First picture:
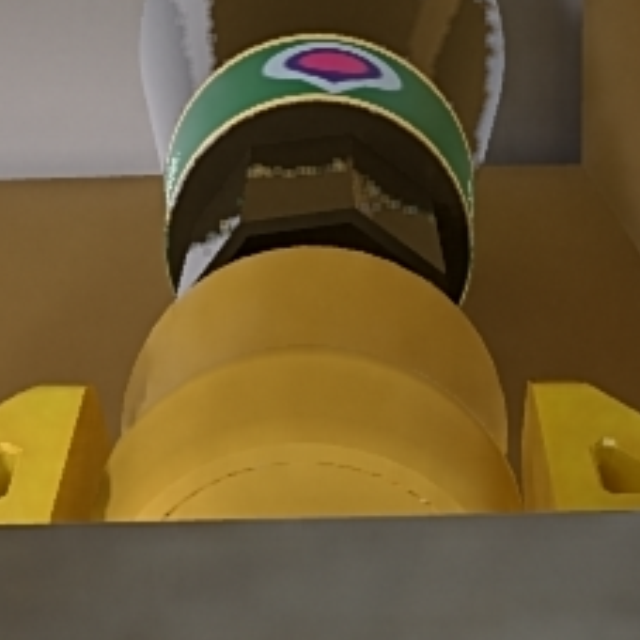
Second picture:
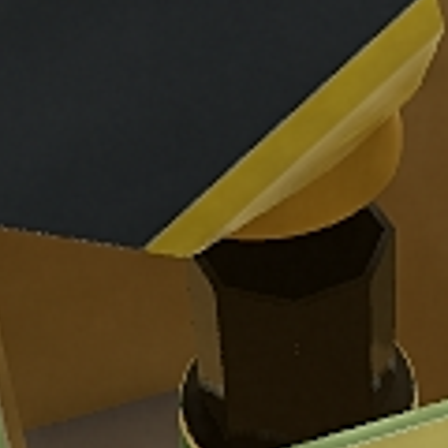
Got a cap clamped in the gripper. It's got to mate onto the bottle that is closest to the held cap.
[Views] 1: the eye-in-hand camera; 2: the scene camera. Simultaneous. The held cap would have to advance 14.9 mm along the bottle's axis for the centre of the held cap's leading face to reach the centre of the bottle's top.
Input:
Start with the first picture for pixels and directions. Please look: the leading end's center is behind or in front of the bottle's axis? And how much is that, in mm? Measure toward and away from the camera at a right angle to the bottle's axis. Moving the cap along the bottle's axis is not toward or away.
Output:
behind, 2.1 mm
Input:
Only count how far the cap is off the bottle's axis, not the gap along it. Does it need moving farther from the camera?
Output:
No.
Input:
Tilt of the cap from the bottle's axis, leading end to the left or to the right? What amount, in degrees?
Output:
right, 1 degree
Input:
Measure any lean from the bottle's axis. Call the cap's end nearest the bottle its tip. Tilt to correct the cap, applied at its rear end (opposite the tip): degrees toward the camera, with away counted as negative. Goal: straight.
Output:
3°
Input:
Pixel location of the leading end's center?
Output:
(316,423)
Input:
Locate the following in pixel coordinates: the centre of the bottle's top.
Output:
(318,345)
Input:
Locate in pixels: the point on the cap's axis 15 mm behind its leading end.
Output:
(312,502)
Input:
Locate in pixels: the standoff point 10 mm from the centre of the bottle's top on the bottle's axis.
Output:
(317,382)
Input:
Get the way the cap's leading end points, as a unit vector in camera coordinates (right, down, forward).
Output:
[-0.05, -0.47, 0.88]
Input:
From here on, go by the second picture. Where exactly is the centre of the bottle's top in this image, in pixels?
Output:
(290,234)
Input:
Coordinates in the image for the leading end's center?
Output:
(271,151)
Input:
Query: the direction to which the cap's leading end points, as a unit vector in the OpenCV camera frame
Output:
[0.01, 0.78, 0.62]
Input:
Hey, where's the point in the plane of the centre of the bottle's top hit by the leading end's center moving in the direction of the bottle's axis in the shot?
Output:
(276,237)
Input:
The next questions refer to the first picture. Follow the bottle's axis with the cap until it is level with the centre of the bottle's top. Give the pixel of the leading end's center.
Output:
(318,365)
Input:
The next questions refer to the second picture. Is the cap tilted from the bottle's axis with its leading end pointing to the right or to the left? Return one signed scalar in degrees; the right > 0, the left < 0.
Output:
3
